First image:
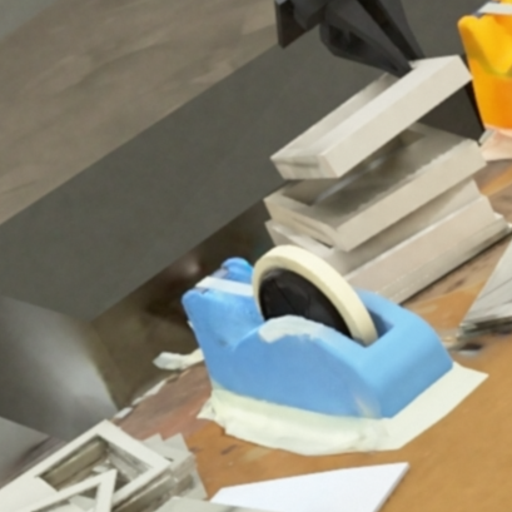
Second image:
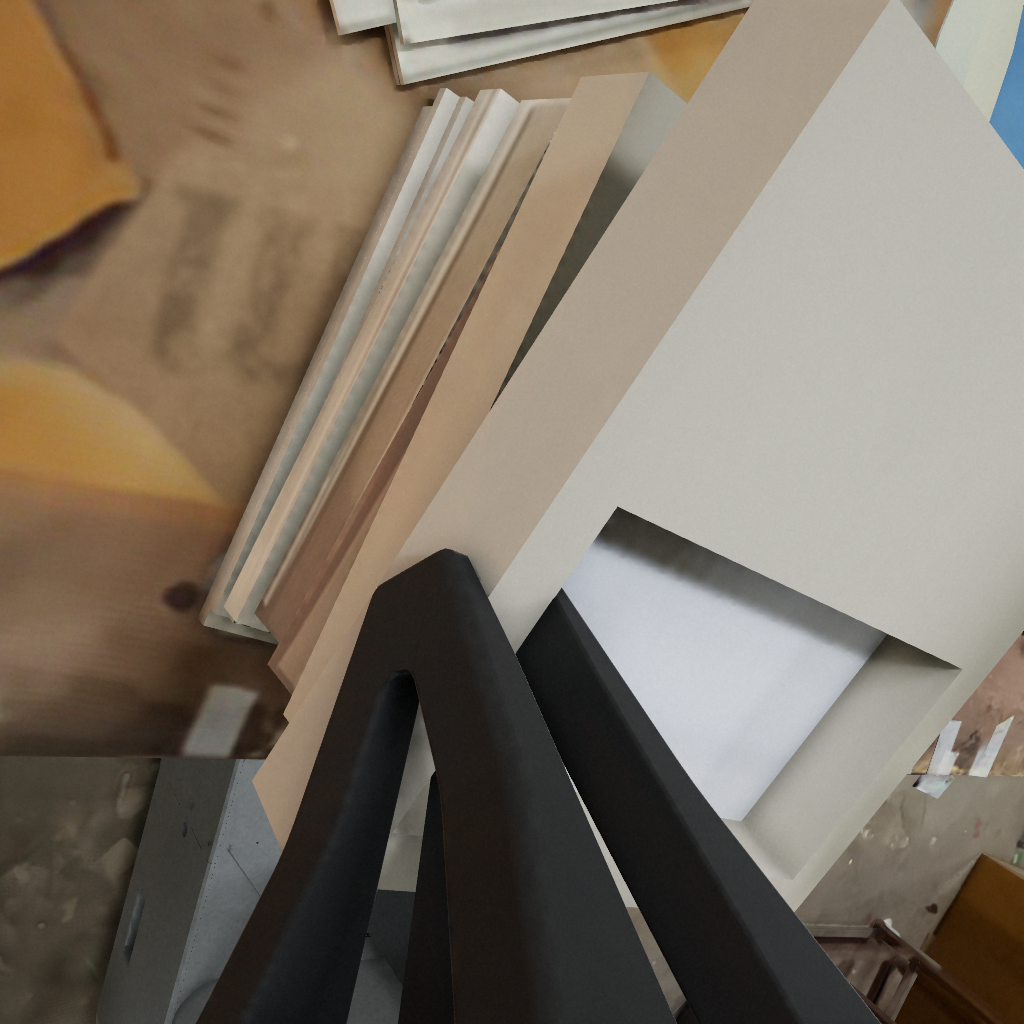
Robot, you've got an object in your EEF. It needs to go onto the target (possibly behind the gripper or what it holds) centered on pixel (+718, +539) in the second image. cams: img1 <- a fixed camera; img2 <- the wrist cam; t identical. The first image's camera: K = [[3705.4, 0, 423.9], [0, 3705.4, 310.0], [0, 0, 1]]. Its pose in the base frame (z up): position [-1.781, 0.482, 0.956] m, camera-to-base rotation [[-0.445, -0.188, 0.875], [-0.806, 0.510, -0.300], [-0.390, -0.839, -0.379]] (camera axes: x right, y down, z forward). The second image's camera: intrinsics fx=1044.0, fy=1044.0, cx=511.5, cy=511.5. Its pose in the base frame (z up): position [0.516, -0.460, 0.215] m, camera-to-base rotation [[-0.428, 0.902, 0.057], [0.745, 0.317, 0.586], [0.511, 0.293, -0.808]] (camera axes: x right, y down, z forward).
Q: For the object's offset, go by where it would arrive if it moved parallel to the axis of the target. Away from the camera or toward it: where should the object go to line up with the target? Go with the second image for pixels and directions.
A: Away from it

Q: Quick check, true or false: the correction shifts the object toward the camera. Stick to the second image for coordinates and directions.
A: False

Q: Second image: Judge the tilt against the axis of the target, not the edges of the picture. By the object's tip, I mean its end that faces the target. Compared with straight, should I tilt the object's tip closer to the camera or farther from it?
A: Farther from the camera.

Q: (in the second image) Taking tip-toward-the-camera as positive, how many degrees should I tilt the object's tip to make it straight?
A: -5 degrees

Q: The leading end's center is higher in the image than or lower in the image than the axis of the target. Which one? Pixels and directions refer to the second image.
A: higher

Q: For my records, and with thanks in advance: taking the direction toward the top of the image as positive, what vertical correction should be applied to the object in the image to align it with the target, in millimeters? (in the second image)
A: -1.4 mm

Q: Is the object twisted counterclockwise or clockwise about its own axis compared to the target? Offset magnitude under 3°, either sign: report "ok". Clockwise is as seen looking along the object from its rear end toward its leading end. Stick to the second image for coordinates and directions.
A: ok

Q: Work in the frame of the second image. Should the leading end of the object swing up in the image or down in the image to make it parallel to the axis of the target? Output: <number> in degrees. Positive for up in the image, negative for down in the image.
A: -12

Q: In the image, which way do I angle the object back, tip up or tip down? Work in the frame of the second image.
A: Tip down
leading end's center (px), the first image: (377, 129)
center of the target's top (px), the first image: (368, 170)
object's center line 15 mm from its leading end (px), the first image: (365, 111)
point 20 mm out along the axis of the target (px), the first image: (356, 146)
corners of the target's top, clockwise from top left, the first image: (262, 199), (399, 116), (477, 141), (335, 228)
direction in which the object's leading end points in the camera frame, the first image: [0.54, 0.81, 0.21]
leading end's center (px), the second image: (745, 543)
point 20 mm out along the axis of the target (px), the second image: (794, 575)
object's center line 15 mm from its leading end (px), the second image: (808, 594)
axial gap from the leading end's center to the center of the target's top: 23.1 mm
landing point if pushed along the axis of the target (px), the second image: (657, 502)
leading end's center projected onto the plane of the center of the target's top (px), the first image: (390, 157)

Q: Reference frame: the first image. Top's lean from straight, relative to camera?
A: 10° away from the camera.
